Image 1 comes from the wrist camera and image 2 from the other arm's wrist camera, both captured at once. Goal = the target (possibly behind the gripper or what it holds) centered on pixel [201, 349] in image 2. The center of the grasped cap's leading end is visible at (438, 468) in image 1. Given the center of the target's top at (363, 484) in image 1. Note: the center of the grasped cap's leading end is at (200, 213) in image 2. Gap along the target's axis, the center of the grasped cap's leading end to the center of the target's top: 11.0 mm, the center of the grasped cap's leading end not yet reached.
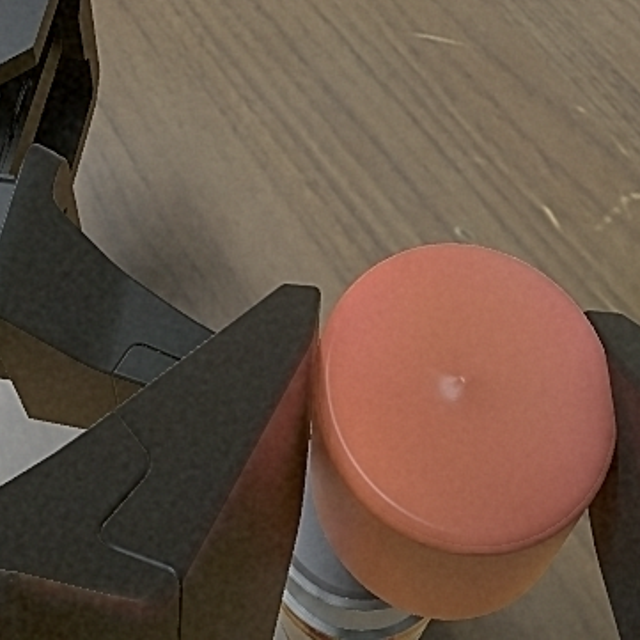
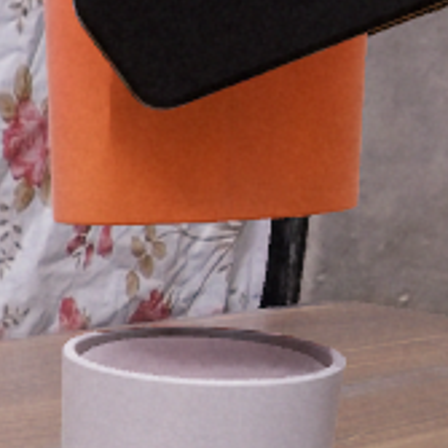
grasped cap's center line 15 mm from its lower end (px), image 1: (453, 417)
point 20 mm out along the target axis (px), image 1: (368, 438)
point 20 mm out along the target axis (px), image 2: (221, 101)
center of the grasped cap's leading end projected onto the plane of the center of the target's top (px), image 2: (191, 333)
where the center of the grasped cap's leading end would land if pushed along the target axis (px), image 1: (430, 491)
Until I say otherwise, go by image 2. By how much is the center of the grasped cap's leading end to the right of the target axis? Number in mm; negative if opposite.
-1.0
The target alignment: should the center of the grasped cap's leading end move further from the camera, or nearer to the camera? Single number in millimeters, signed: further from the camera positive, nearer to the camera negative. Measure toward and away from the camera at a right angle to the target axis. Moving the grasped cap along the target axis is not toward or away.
-7.7
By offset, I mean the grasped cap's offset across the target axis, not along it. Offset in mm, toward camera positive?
-7.7 mm
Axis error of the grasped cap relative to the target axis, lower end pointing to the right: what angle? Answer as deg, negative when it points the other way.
4.1
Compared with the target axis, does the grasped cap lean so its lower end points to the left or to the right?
right
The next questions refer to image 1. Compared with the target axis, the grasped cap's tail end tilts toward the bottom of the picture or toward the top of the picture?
up
